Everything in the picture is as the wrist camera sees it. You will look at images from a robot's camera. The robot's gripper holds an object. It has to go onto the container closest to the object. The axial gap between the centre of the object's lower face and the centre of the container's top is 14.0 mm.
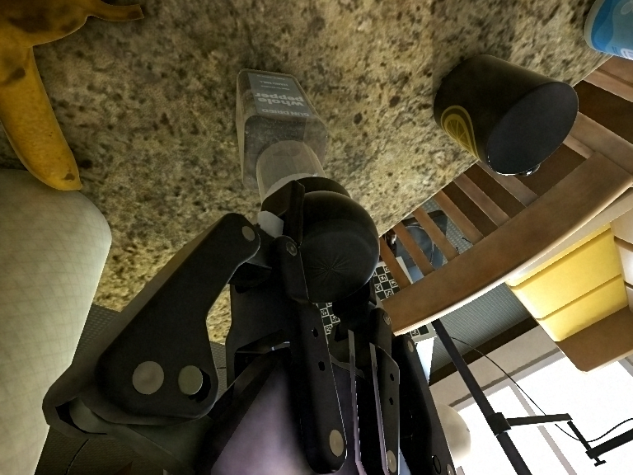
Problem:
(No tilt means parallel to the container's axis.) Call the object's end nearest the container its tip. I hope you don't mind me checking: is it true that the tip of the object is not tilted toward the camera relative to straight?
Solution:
Yes
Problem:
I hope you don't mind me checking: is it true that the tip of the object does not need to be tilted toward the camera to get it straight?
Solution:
No
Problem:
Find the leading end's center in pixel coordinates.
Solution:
(310,217)
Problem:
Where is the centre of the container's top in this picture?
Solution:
(299,205)
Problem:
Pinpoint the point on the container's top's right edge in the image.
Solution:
(334,193)
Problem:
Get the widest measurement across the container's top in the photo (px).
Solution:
74
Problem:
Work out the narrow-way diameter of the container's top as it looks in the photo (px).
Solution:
59
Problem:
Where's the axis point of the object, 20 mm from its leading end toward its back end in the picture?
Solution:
(318,238)
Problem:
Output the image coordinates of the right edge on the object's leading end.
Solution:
(352,203)
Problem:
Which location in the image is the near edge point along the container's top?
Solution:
(288,175)
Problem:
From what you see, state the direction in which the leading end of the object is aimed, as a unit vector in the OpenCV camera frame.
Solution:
[-0.21, -0.56, 0.80]
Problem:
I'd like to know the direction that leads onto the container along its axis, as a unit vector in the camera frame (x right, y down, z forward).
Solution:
[-0.22, -0.65, 0.73]
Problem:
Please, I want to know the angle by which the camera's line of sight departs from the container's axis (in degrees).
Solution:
37
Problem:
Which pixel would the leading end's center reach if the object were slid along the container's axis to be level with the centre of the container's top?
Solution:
(305,202)
